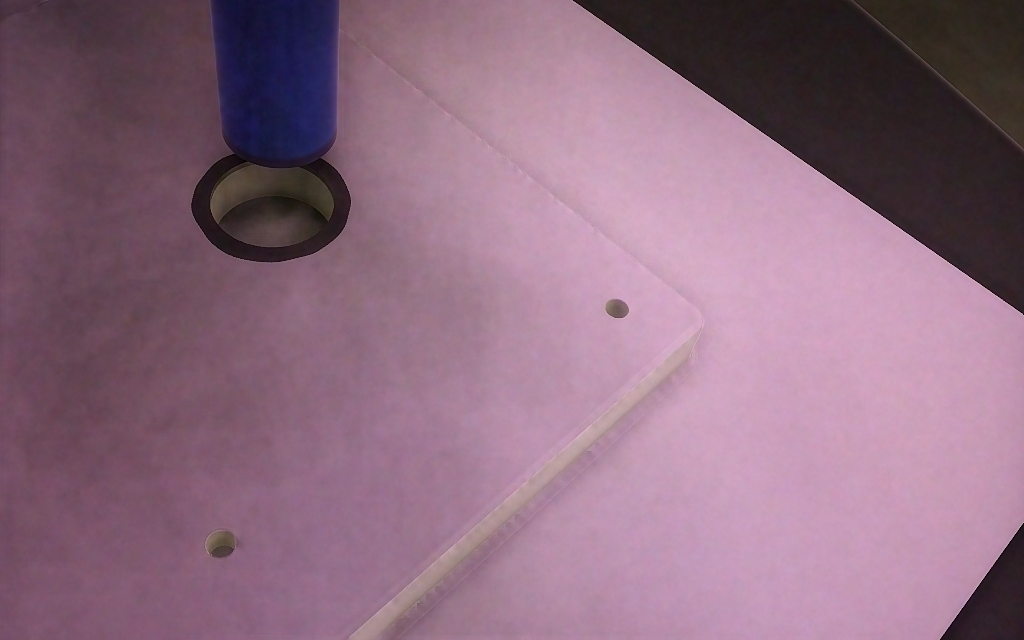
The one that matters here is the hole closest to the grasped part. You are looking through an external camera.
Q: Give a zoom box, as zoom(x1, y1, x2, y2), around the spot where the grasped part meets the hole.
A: zoom(110, 0, 450, 340)
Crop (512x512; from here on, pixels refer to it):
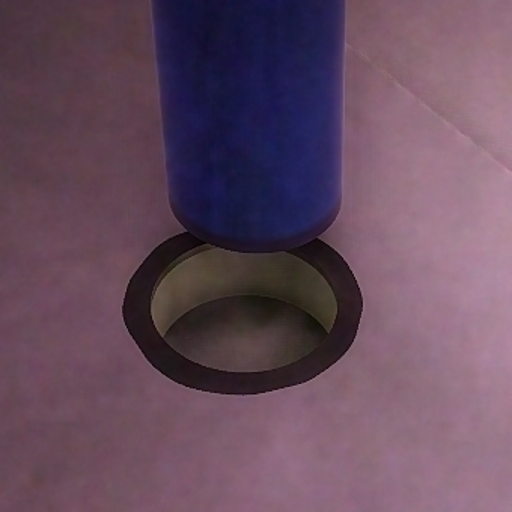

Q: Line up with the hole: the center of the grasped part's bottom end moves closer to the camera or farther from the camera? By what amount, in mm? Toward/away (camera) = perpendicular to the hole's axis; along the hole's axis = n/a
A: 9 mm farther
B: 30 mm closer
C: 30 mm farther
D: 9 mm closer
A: D

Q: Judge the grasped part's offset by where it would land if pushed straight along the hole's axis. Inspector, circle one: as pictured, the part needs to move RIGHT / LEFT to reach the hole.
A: Left

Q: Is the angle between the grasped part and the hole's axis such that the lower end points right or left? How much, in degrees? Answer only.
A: 0°
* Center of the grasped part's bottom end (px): (256, 196)
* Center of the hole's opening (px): (244, 302)
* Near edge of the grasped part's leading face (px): (258, 257)
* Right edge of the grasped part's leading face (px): (342, 196)
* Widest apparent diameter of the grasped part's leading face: 174 px
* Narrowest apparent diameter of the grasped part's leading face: 118 px
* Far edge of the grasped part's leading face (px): (253, 138)
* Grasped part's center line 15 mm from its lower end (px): (251, 69)
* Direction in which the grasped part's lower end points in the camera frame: [-0.14, 0.60, 0.79]
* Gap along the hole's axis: 5 mm
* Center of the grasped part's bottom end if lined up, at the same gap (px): (243, 263)
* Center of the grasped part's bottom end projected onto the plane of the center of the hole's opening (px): (257, 236)
